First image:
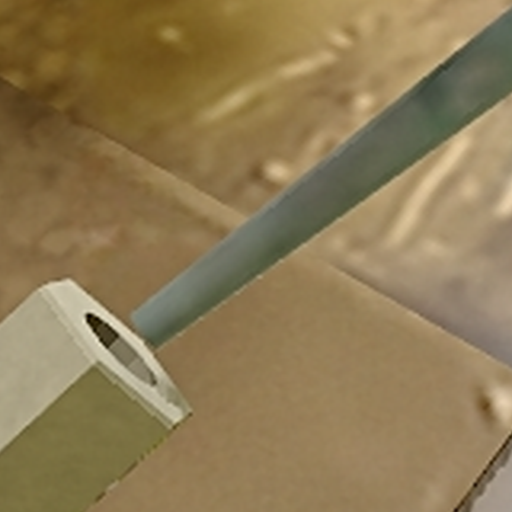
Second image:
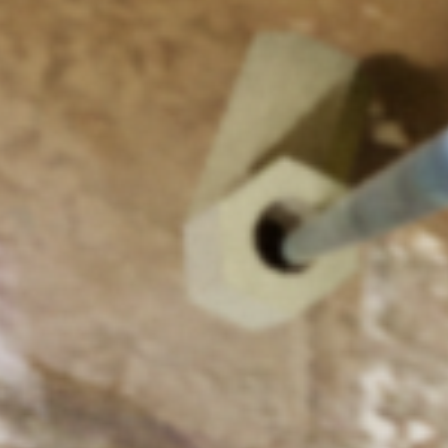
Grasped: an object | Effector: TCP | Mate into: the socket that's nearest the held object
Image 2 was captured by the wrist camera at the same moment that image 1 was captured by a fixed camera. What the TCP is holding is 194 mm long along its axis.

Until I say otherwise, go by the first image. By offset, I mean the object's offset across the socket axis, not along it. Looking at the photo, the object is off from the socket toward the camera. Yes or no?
Yes
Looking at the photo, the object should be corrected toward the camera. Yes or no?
No
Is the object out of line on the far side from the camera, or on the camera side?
On the camera side, 2 mm.
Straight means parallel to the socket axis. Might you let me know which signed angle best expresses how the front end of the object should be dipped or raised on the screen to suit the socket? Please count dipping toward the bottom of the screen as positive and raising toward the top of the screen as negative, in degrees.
+5°
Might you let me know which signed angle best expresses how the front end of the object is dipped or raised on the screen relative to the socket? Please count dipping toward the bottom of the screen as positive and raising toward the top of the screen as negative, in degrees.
-5°
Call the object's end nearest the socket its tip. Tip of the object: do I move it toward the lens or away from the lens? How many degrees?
Away from the lens, 2°
